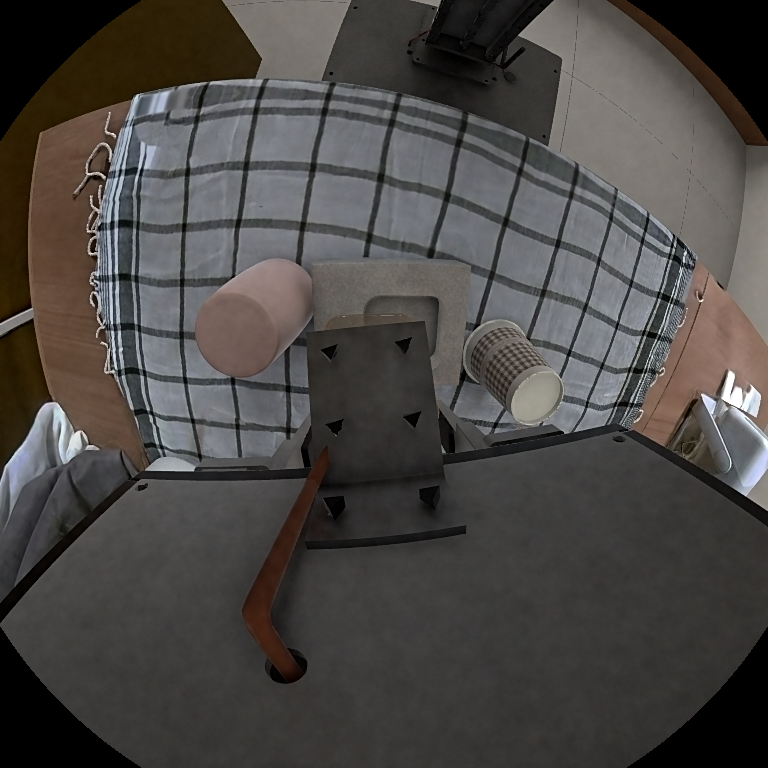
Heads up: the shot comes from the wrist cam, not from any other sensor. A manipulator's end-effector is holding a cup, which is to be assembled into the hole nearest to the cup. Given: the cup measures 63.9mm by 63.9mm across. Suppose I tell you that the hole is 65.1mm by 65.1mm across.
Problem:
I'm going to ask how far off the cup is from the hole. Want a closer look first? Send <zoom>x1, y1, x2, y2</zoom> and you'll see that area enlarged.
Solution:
<zoom>250, 200, 480, 430</zoom>
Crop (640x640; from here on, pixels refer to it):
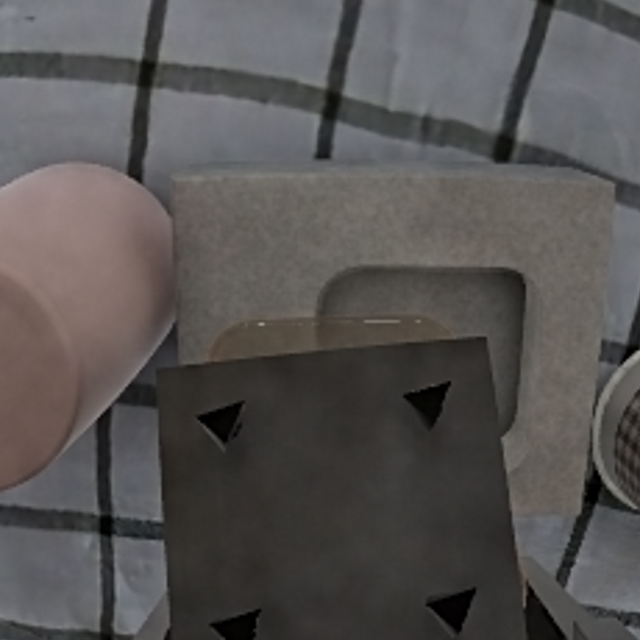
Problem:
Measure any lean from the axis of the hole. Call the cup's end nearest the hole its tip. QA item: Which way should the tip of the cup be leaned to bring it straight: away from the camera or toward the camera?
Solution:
The tip should be leaned 5.4° away from the camera.
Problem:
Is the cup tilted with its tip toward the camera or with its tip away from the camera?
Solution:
It's tilted 5.4° with its tip toward the camera.
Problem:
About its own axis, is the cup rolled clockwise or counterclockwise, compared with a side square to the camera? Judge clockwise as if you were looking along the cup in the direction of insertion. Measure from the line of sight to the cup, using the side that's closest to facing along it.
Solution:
clockwise
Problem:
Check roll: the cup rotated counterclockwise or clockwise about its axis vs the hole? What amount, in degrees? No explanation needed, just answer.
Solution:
1.3° counterclockwise
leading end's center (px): [335, 431]
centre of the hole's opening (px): [429, 376]
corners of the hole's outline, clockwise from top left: [315, 265], [547, 268], [529, 476], [317, 479]
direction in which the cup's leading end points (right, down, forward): [-0.08, -0.54, 0.84]
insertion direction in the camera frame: [-0.06, -0.46, 0.88]
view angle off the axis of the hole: 20.1°
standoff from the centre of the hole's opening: 29.1 mm
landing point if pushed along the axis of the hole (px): [333, 393]
